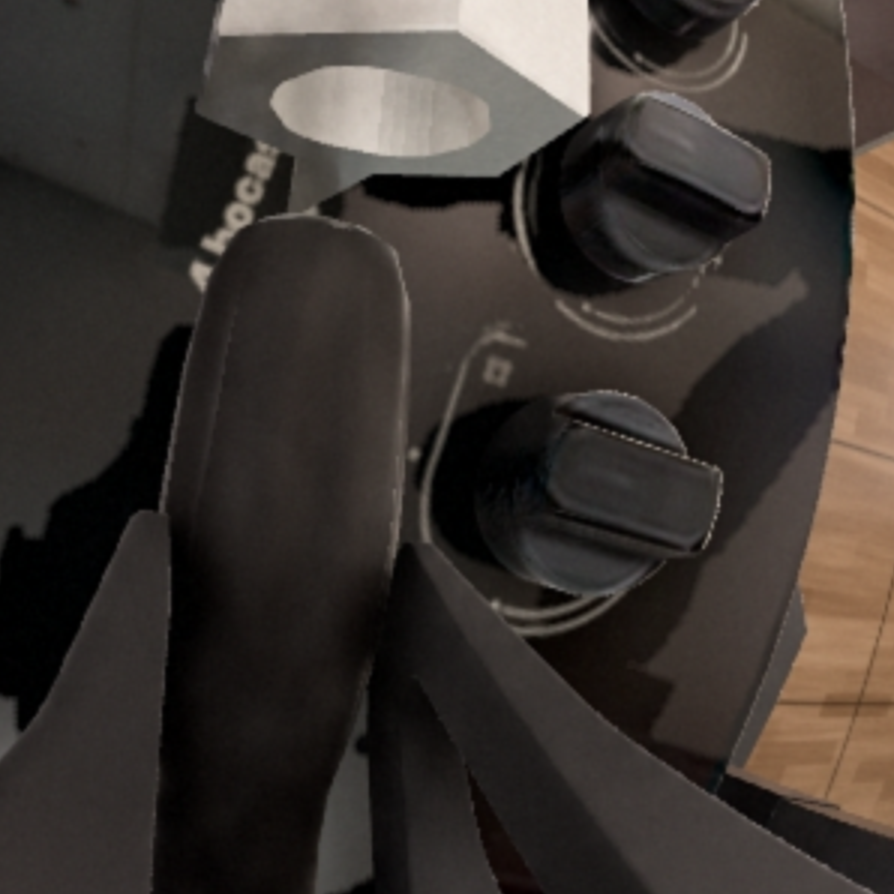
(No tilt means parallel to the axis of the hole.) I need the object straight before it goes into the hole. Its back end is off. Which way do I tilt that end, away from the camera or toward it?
Away from the camera.
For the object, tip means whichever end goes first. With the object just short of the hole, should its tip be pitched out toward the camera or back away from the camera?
Out toward the camera
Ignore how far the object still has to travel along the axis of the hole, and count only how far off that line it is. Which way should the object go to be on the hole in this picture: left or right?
right
